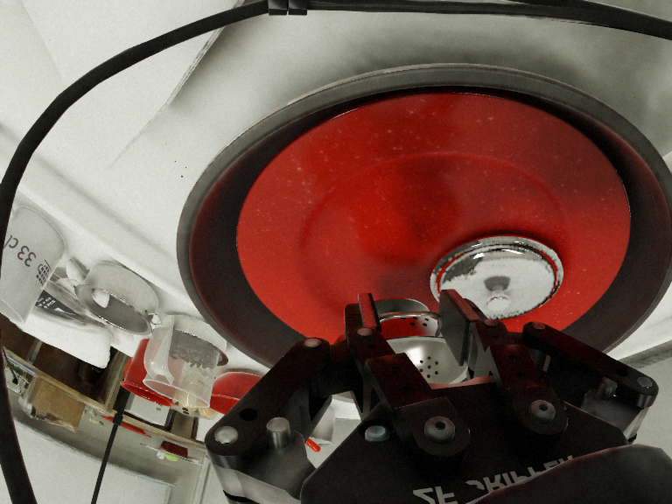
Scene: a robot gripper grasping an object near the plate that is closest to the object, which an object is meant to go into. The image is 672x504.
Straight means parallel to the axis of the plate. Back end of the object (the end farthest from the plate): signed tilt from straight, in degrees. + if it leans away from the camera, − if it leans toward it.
-2°

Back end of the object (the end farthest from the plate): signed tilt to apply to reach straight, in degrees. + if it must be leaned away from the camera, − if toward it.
2°

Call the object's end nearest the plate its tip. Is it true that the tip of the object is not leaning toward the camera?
Yes

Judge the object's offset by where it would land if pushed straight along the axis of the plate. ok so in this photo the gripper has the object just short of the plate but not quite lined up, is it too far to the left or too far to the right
too far to the left

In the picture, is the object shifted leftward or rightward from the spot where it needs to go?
It's shifted leftward.

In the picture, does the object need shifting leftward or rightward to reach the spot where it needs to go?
It needs shifting rightward.

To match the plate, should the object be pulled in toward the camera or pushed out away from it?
Pulled in

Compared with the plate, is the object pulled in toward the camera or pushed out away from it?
Pushed out

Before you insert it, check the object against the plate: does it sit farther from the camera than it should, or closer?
Farther

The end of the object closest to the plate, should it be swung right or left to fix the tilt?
It should be swung right.

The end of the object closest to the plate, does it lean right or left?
It leans left.
